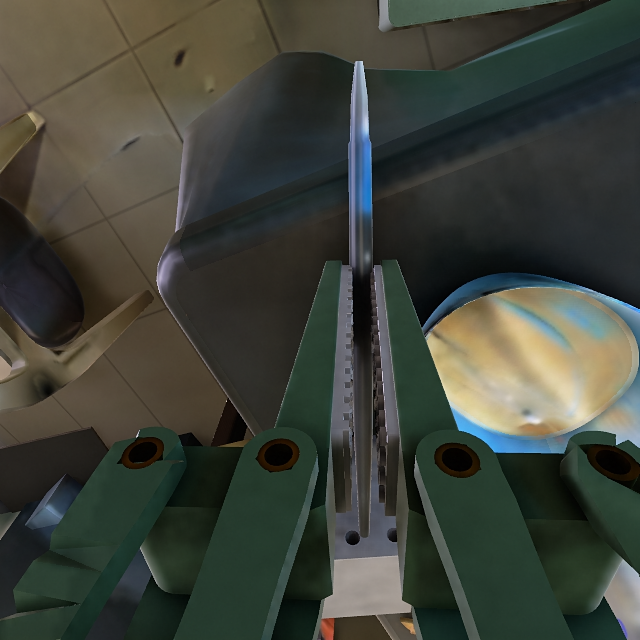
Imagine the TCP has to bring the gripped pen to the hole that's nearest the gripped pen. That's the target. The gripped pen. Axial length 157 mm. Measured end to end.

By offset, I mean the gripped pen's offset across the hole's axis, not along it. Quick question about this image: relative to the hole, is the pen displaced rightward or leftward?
It's displaced rightward.

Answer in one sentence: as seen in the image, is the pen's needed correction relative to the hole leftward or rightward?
Its needed correction is leftward.

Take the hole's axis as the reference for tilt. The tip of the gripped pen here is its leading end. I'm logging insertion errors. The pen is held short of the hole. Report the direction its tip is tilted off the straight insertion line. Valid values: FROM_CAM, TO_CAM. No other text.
TO_CAM

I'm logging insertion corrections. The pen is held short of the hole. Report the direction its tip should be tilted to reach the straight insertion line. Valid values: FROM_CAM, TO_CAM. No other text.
FROM_CAM

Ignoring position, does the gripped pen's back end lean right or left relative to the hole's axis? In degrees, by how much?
Left, 1 degree

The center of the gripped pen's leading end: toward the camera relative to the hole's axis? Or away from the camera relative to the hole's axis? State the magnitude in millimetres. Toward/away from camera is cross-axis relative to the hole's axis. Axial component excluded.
Toward, 2.2 mm

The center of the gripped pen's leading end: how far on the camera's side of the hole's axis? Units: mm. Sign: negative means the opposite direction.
2.2

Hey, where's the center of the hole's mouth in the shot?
(352, 537)

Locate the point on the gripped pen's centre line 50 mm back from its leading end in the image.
(363, 423)

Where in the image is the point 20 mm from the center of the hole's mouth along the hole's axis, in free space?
(352, 505)

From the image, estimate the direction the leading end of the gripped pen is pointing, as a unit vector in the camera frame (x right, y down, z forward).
[0.05, 0.93, 0.36]

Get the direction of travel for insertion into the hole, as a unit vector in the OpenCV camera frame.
[0.04, 0.85, 0.53]

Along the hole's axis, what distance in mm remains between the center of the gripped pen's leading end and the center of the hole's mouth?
5.6 mm

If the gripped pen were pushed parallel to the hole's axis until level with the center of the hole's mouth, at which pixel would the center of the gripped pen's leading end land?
(364, 543)
